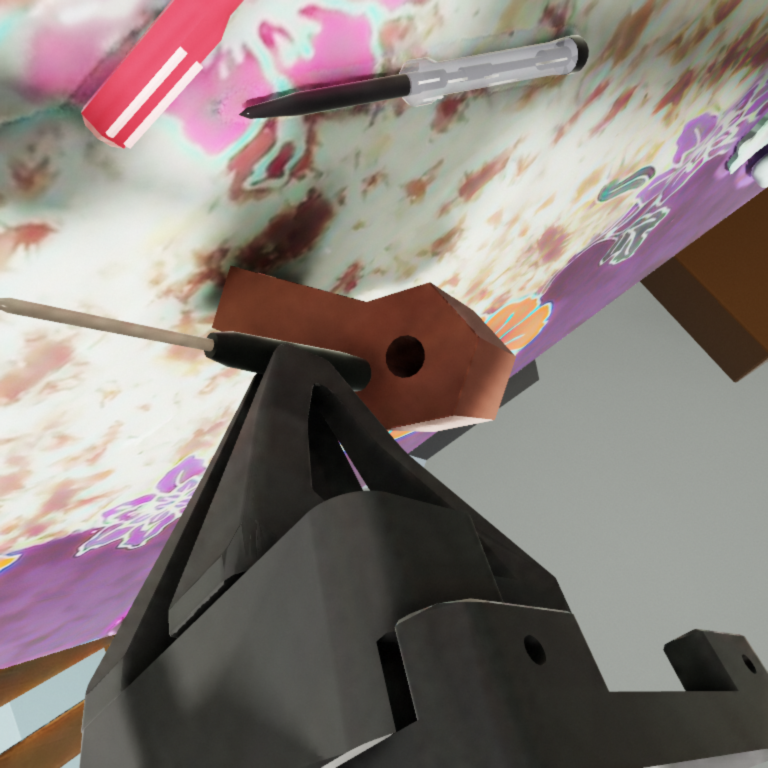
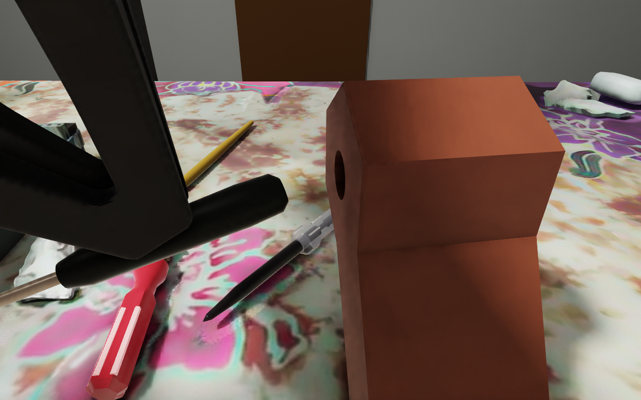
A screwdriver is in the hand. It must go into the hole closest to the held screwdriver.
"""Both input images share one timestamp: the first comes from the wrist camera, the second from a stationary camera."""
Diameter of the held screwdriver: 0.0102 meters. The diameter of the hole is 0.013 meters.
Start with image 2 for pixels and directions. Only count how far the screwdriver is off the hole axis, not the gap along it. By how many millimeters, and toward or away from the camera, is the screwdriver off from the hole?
8.9 mm toward the camera.

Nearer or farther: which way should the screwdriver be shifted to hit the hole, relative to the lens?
Farther

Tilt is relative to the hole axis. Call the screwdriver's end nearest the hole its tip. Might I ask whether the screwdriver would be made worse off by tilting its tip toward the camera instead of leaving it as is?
No

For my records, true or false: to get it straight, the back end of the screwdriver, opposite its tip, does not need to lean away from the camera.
False

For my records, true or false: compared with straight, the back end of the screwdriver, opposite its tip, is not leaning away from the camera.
True

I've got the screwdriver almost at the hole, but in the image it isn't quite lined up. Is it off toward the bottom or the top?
bottom

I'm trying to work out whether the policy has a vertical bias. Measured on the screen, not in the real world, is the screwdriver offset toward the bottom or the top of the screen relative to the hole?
Bottom

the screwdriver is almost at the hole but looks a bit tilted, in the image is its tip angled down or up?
its tip is angled up.

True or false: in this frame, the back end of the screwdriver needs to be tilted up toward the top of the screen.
True

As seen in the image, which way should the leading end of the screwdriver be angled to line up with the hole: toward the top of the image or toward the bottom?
bottom
